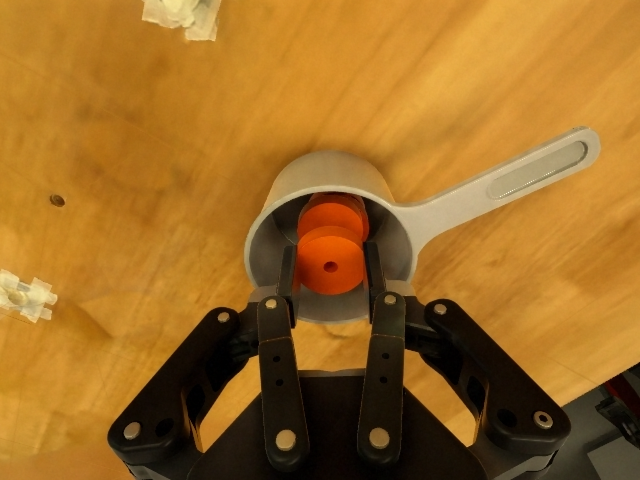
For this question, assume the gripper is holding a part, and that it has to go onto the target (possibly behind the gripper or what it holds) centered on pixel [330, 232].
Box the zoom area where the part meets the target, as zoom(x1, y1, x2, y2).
zoom(250, 150, 390, 290)
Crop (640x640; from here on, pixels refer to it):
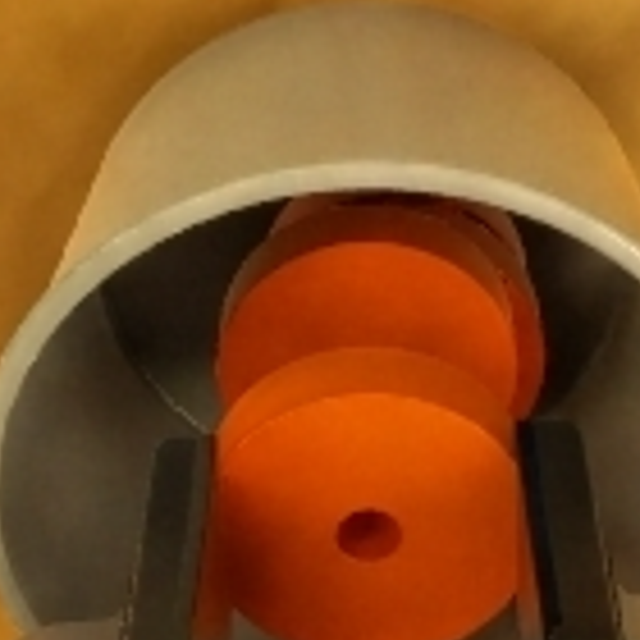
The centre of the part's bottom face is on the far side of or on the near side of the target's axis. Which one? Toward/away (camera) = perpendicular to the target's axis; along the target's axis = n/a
far side
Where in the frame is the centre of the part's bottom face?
(367, 481)
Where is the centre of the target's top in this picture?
(367, 375)
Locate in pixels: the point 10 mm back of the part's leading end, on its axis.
(368, 536)
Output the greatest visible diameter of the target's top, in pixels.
302
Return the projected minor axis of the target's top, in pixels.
249
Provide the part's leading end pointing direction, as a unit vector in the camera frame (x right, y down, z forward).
[0.01, -0.56, 0.83]
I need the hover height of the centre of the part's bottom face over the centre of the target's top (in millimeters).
19
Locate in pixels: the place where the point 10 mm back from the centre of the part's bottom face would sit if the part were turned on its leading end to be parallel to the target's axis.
(368, 536)
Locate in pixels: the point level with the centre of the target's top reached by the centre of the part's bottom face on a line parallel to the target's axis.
(365, 388)
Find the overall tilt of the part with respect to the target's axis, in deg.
0
